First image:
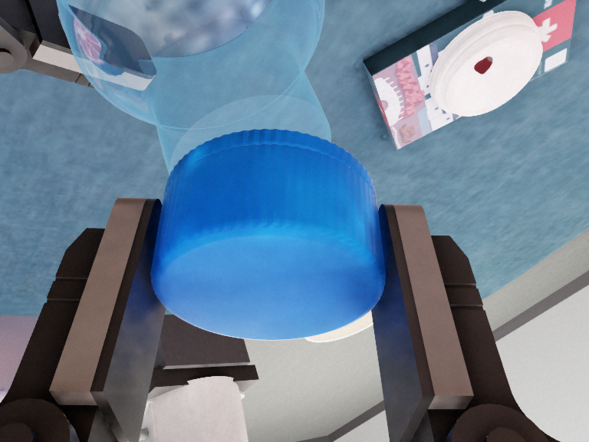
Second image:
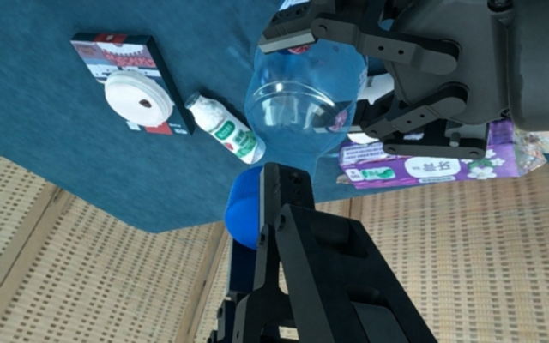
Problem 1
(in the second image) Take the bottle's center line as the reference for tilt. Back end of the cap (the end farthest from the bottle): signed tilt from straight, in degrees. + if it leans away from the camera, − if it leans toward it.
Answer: -17°
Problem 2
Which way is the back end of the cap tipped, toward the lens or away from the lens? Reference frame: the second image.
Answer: Toward the lens
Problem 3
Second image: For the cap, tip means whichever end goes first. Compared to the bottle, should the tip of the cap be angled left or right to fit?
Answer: Right.
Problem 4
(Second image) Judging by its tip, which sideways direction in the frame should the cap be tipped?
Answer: Right
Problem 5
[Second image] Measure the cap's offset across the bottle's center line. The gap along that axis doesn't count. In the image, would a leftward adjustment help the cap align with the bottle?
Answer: No
